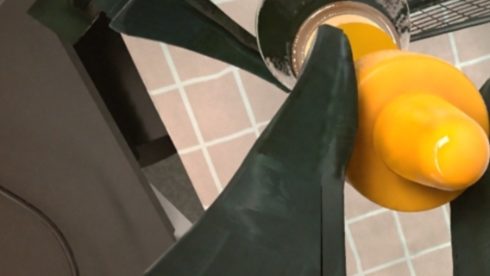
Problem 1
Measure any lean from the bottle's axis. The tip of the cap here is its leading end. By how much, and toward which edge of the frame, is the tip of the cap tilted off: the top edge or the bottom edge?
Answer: 10° toward the bottom edge
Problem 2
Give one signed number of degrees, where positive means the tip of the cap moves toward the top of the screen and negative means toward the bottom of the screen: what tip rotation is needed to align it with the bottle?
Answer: 10
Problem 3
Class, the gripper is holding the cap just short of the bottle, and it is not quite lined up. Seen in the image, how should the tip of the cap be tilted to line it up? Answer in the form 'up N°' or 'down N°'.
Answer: up 10°
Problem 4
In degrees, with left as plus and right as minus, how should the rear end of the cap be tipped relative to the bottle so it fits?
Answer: +3°
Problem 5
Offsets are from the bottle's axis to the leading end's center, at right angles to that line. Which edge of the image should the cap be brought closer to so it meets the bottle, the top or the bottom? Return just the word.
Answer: top
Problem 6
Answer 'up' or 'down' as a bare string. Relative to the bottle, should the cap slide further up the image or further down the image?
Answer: up
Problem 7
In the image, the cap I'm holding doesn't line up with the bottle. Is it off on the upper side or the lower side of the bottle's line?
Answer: lower
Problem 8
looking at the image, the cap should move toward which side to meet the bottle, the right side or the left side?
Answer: the left side
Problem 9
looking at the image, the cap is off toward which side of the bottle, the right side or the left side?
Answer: the right side
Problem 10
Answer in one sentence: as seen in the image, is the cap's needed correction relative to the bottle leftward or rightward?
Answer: Its needed correction is leftward.
